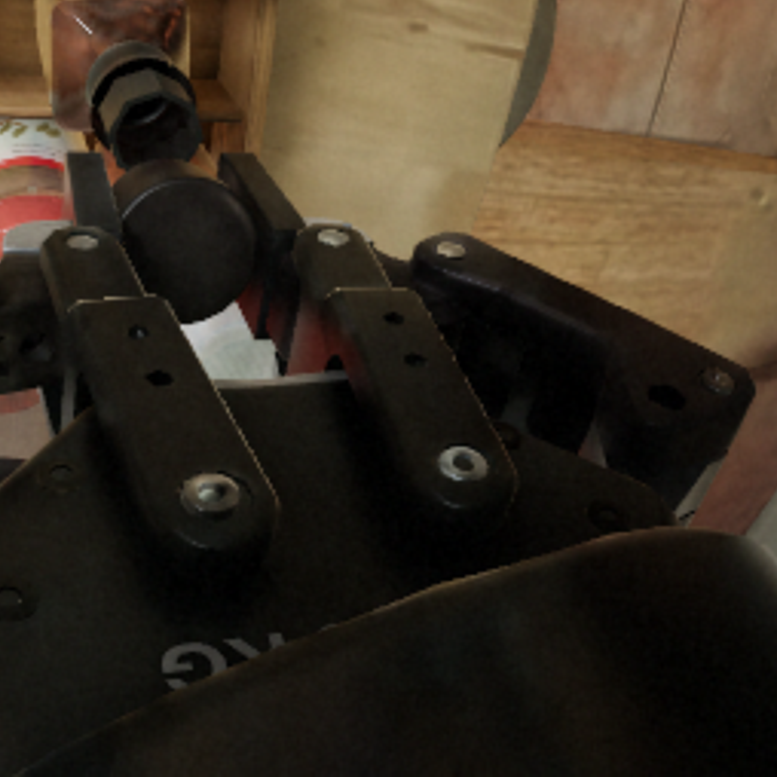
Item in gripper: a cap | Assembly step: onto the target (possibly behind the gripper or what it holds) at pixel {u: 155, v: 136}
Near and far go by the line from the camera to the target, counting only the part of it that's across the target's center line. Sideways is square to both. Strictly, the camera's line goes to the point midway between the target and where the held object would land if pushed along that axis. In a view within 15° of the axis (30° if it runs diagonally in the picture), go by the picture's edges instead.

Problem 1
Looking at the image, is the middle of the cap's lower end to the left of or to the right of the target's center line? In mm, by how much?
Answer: Left, 5.9 mm

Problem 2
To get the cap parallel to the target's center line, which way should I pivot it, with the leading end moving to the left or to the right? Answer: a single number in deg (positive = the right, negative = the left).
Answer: 5

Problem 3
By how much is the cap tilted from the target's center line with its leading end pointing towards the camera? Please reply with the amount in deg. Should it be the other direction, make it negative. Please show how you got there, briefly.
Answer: If it were straight, the cap would be seen about 30° from end-on
It's seen about 19° from end-on
Its back end leans 30 - 19 = 11° nearer to the camera, so its leading end points further from the camera
Final answer: -11

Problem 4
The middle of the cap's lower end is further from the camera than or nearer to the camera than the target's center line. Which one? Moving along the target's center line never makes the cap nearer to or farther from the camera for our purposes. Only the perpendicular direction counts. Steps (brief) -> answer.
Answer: Leading end at (163, 224), target at (155, 136)
Gap along the axis ≈ 26.4 mm
Pushed straight on, it lands at (141, 169)
Its miss has a component of 23.9 px further from the camera
Scale that way ≈ 4.1 px/mm
Offset = 23.9 / 4.1 = 5.8 mm
Final answer: Further

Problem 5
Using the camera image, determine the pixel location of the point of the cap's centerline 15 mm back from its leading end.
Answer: (179, 245)

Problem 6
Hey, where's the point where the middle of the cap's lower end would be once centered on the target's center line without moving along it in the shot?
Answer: (180, 187)
